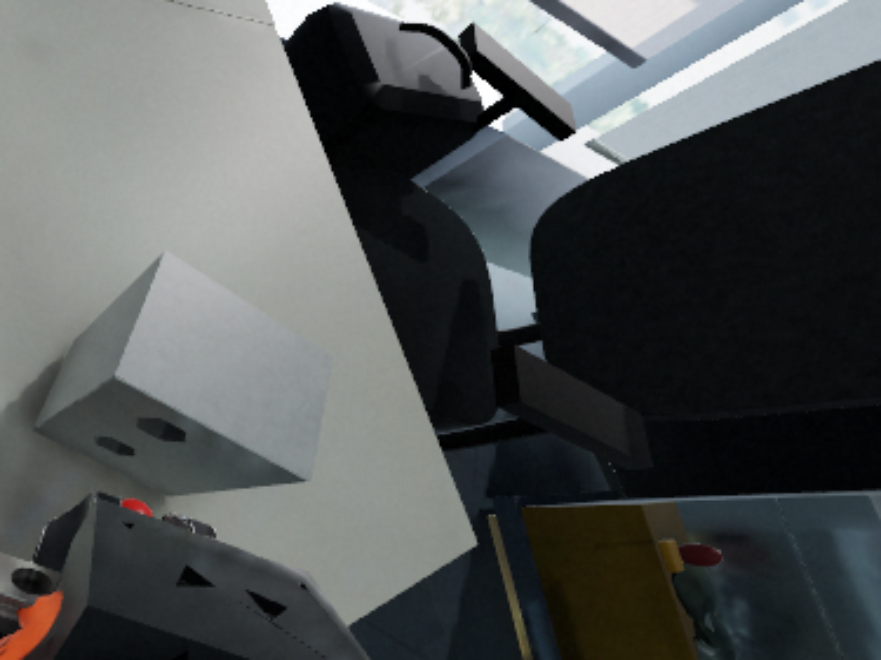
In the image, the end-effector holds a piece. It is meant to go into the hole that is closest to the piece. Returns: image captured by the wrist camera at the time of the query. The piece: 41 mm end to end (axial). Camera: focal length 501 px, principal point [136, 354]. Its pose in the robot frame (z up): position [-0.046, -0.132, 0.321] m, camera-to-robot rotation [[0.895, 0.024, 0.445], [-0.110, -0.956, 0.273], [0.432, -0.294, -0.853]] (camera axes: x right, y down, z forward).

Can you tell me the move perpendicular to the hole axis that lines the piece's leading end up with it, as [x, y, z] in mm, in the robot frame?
[-1.2, 0.7, 2.8]

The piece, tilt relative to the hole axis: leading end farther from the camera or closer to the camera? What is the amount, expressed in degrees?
Farther, 5°

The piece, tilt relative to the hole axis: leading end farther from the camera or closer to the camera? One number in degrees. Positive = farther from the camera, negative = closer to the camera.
5

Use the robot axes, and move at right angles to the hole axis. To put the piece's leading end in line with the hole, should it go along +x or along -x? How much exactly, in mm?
-x, 1 mm

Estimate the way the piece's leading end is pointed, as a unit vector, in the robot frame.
[0.45, 0.89, -0.10]

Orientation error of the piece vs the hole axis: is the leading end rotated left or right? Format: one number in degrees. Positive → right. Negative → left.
-3

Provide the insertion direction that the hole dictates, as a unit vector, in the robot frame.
[0.47, 0.88, 0.00]

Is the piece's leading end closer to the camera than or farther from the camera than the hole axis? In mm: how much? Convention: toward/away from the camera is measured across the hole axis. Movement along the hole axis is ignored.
Can't tell exactly from this view: probably between 0 mm and 10 mm farther. I'd look again from closer, or from another side.
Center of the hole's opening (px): [160, 429]
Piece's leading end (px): [137, 500]
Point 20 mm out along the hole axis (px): [140, 488]
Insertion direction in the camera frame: [0.33, -0.83, 0.45]
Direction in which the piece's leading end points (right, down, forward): [0.27, -0.81, 0.53]
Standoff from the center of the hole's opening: 23 mm
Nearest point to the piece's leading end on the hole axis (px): [137, 498]
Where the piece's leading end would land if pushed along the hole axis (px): [160, 433]
